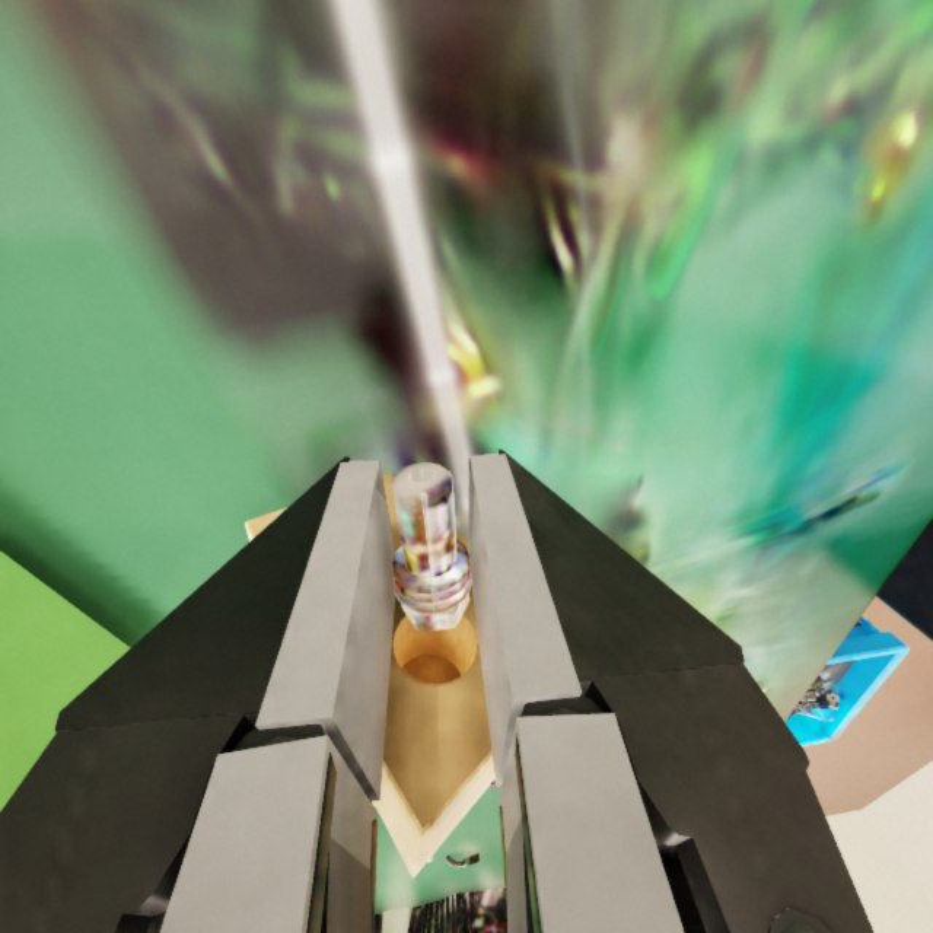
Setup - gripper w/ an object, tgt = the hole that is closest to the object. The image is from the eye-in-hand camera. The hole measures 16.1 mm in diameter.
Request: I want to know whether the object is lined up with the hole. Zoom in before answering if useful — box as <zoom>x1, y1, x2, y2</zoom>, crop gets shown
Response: <zoom>280, 430, 610, 760</zoom>
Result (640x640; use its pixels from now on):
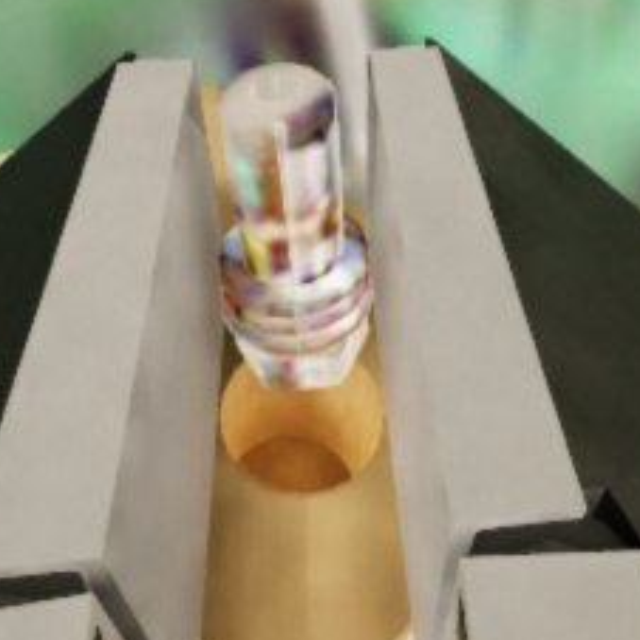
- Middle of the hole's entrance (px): [302, 409]
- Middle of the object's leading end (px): [303, 342]
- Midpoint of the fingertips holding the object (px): [290, 178]
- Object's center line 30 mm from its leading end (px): [276, 98]
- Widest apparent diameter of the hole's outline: 164 px
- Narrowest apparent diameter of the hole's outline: 155 px
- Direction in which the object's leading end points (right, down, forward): [0.03, 0.86, 0.50]
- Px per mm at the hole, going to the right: 10.0
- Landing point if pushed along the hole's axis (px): [301, 363]
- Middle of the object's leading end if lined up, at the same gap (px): [305, 388]

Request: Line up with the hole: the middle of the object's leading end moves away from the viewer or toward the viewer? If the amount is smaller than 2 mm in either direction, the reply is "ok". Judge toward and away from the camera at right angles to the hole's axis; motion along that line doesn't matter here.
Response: Toward

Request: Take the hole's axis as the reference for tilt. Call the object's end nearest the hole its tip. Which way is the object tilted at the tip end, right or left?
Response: Right

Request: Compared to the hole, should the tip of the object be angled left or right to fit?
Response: Left.

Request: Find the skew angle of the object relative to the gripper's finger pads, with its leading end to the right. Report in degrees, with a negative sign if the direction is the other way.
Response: 1
